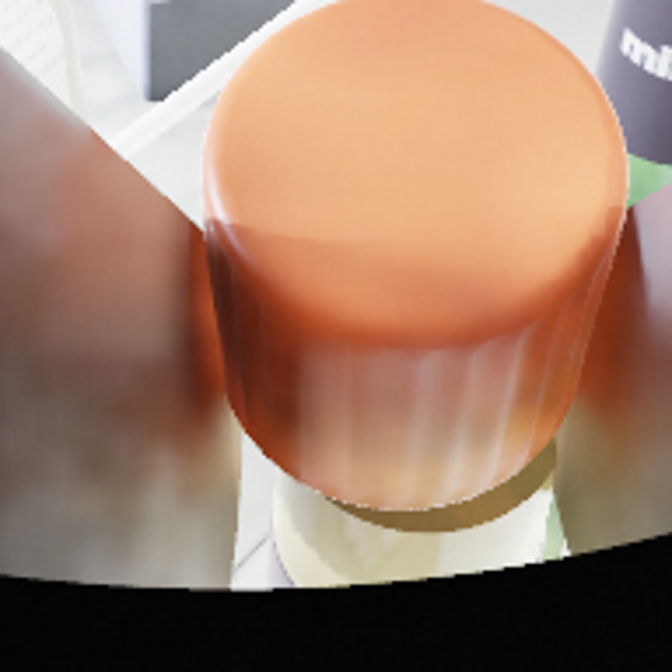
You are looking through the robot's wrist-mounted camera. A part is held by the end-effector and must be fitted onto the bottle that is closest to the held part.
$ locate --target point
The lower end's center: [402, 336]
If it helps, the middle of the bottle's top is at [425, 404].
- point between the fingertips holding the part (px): [377, 322]
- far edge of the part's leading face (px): [423, 184]
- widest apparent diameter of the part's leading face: 364 px
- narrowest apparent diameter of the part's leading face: 327 px
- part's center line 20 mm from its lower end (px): [419, 163]
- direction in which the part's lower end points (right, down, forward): [-0.11, 0.59, 0.80]
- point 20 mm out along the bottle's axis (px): [452, 215]
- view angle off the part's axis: 28°
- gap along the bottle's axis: 10.8 mm
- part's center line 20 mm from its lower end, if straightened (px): [428, 116]
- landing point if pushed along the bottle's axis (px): [391, 431]

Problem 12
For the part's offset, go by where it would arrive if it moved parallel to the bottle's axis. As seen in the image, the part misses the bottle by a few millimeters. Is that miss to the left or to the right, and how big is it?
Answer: To the left, 2.1 mm

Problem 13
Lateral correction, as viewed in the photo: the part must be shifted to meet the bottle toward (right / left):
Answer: Right

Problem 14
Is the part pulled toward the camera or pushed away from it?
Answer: pulled

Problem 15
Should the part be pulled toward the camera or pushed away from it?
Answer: pushed

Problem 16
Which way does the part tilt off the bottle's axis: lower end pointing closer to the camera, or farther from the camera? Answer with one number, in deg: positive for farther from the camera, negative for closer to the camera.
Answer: 10
